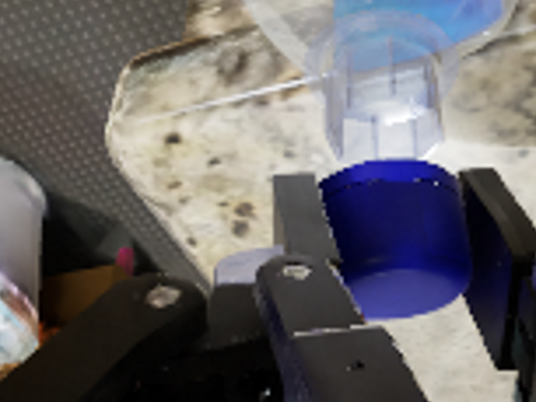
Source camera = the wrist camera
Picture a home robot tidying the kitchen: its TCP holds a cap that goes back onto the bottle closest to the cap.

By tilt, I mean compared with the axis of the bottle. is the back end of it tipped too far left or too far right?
right
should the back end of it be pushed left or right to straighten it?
left
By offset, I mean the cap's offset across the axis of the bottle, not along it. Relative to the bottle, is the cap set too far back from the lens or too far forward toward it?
Too far back from the lens, 2.9 mm.
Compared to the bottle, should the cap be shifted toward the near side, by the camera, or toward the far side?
Toward the near side, 2.9 mm.
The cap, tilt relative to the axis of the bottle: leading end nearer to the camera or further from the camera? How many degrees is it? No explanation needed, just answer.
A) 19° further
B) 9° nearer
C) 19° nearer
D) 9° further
B
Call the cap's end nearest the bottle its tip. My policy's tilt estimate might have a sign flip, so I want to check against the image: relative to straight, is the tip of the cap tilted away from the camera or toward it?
The tip is tilted toward the camera.
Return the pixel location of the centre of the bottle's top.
x=384, y=137
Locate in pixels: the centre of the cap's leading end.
x=384, y=197
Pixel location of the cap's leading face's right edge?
x=460, y=189
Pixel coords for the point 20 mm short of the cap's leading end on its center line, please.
x=394, y=294
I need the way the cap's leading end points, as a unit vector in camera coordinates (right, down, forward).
[-0.03, -0.85, 0.52]
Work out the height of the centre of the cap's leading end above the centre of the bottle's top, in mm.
12.7 mm
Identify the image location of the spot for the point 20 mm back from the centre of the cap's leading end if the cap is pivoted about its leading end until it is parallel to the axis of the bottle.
x=387, y=286
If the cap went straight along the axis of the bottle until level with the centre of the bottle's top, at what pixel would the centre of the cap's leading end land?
x=382, y=146
